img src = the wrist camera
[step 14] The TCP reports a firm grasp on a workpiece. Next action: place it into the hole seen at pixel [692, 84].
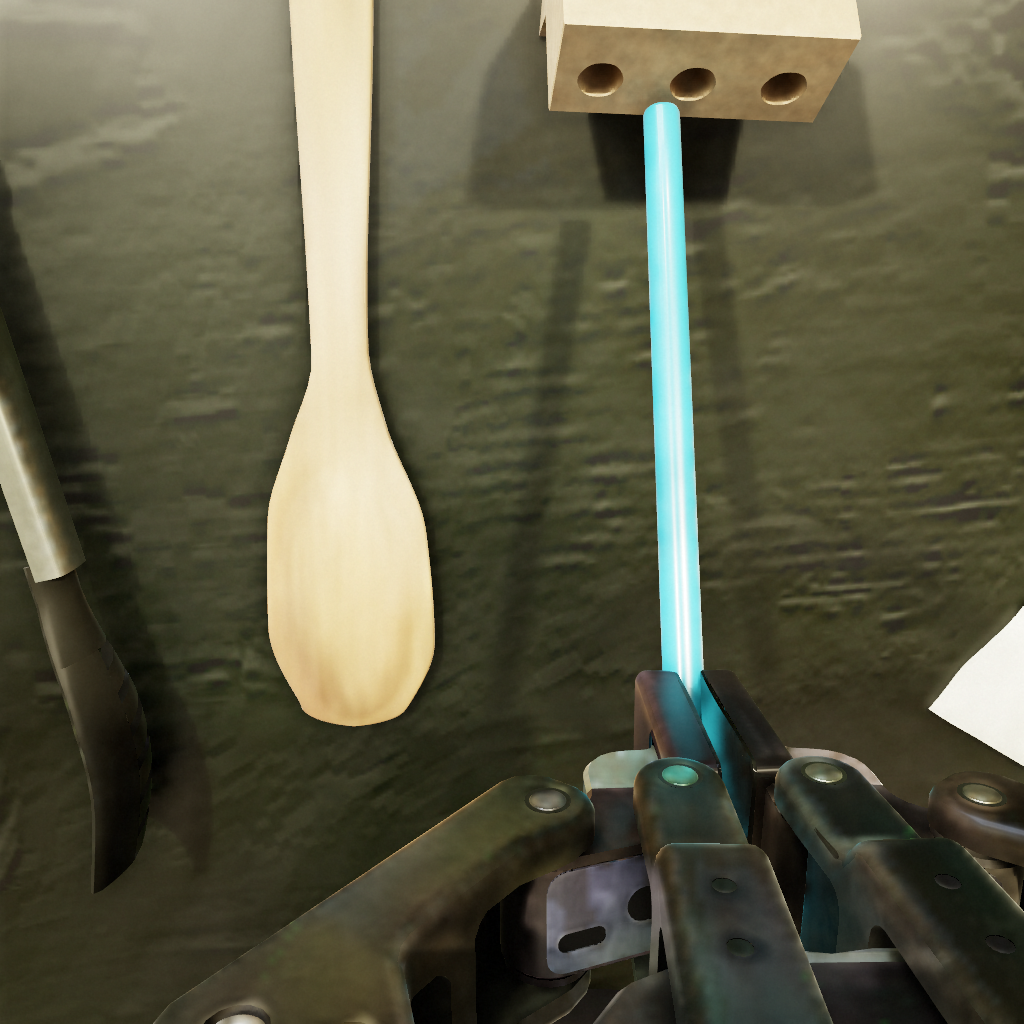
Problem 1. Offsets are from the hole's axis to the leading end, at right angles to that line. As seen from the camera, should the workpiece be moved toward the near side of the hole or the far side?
near
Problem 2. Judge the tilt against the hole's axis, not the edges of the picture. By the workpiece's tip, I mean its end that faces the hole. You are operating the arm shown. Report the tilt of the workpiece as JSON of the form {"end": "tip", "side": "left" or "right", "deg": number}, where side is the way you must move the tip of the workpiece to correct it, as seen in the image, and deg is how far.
{"end": "tip", "side": "left", "deg": 2}
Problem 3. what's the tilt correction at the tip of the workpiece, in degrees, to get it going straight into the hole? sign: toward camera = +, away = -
-6°
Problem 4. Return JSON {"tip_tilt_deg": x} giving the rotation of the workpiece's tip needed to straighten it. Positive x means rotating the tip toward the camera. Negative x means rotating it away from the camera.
{"tip_tilt_deg": -6}
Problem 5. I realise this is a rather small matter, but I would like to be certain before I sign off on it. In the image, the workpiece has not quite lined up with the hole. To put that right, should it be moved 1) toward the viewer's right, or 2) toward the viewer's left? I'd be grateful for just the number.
1
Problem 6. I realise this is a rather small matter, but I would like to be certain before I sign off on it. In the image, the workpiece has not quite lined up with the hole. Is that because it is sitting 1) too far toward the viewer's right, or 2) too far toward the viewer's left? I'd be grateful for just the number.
2
